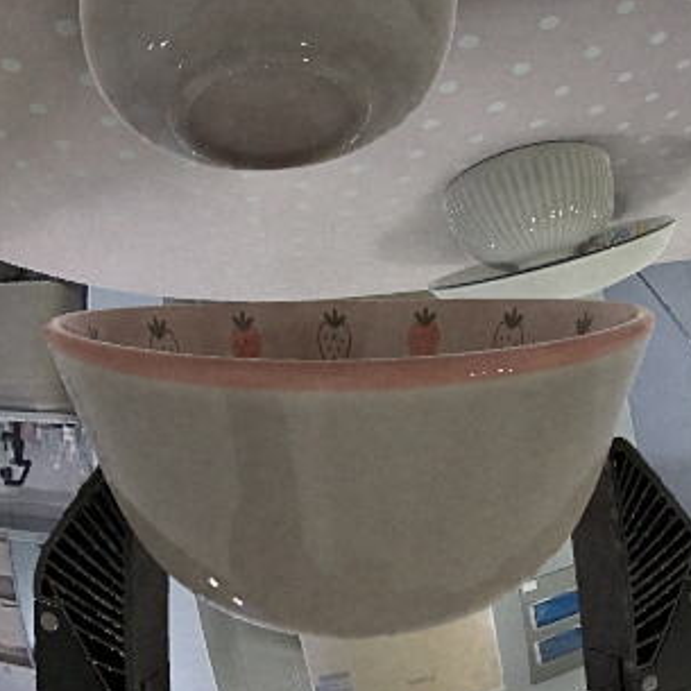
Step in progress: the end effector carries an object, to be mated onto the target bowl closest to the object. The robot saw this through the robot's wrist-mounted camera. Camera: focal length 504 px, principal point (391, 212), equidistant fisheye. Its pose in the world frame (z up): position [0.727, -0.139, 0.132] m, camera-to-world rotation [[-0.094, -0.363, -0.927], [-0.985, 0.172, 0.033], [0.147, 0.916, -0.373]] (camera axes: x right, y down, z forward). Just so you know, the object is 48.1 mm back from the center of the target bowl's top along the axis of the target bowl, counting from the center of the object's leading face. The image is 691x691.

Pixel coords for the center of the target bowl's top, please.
(270, 123)

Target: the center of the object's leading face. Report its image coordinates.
(349, 313)

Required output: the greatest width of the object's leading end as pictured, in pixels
609 px

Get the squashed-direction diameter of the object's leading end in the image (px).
62 px

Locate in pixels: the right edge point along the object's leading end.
(601, 299)

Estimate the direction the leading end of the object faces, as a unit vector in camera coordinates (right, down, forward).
[-0.02, -0.99, 0.12]

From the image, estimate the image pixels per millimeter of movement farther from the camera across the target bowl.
2.2

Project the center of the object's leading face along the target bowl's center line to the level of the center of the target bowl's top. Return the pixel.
(327, 126)

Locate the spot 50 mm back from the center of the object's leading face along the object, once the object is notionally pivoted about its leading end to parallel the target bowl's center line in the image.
(382, 539)

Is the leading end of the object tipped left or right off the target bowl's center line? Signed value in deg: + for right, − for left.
5

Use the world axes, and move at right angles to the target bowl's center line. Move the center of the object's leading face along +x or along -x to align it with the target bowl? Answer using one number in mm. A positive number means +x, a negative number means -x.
6.5

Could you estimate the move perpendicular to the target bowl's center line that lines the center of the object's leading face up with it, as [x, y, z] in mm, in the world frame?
[6.5, 13.3, 0.0]

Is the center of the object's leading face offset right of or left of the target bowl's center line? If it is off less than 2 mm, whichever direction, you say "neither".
Right

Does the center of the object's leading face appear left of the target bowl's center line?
No

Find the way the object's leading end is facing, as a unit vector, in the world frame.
[0.25, -0.14, -0.96]

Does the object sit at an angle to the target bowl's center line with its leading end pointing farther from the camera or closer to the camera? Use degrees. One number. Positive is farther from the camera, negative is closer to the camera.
-16

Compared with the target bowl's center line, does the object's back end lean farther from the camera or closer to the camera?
Farther

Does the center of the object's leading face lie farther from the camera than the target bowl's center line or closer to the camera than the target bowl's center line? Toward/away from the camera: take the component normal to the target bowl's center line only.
Farther

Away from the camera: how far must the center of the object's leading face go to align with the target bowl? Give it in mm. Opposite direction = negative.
-3.4
